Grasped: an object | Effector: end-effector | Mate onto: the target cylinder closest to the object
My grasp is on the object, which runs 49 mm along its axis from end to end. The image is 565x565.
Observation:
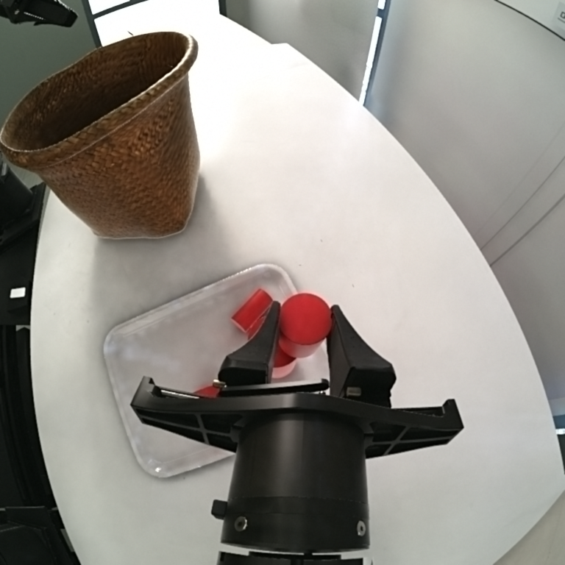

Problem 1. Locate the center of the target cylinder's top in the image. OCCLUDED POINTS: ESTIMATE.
[275, 340]
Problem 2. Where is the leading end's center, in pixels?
[299, 336]
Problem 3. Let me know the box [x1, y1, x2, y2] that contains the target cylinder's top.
[247, 313, 303, 367]
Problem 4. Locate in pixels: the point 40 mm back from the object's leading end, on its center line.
[304, 322]
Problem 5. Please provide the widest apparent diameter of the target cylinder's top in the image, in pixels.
56 px
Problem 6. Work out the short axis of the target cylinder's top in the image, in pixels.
53 px
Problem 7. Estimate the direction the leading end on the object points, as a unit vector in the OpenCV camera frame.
[-0.02, 0.42, 0.91]
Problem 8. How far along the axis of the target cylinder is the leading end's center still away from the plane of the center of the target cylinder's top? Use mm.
Can't tell exactly when looking along the axis: about 0 to 16 mm. A side view would settle it.
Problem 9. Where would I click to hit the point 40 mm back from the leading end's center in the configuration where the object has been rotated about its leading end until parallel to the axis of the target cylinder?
[304, 321]
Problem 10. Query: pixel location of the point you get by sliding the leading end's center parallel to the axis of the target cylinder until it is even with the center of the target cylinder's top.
[299, 338]
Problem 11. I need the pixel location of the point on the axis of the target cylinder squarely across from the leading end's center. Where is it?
[275, 338]
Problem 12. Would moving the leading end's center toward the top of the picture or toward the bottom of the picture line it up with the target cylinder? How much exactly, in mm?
Down, 2 mm
